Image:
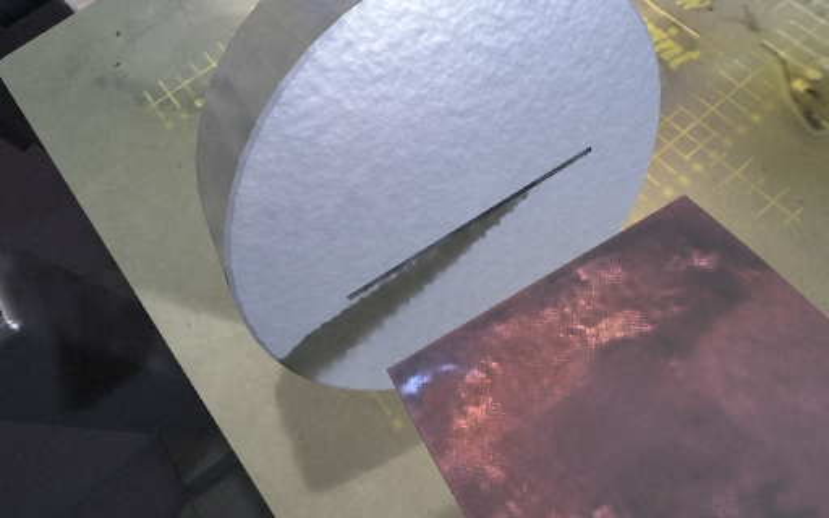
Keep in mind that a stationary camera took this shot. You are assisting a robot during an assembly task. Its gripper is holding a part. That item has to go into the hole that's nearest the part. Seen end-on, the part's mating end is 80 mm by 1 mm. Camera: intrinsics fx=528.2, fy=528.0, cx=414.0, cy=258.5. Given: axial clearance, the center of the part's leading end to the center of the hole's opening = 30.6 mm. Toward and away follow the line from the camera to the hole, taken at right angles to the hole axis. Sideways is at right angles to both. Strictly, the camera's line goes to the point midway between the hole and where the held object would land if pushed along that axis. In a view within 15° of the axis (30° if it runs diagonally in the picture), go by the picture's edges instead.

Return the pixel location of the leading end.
[535, 282]

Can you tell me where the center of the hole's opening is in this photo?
[473, 221]

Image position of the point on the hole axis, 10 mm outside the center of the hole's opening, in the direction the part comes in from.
[493, 240]

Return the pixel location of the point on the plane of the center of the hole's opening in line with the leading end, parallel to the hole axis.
[467, 214]

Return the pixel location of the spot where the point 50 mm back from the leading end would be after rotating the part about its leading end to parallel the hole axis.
[718, 461]

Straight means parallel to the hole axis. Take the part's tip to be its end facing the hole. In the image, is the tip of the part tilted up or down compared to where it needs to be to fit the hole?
up

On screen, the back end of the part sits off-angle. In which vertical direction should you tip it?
Up

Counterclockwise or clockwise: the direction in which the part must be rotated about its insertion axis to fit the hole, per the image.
clockwise

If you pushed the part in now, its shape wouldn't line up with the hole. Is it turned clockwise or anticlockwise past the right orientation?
It's turned anticlockwise past it.

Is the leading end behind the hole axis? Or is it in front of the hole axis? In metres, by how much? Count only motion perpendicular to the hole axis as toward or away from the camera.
In front, 0.0037 m

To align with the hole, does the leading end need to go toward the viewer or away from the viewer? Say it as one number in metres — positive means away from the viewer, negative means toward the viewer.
0.0037

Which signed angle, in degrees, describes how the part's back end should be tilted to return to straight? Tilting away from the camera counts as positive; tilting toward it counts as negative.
+1.8°
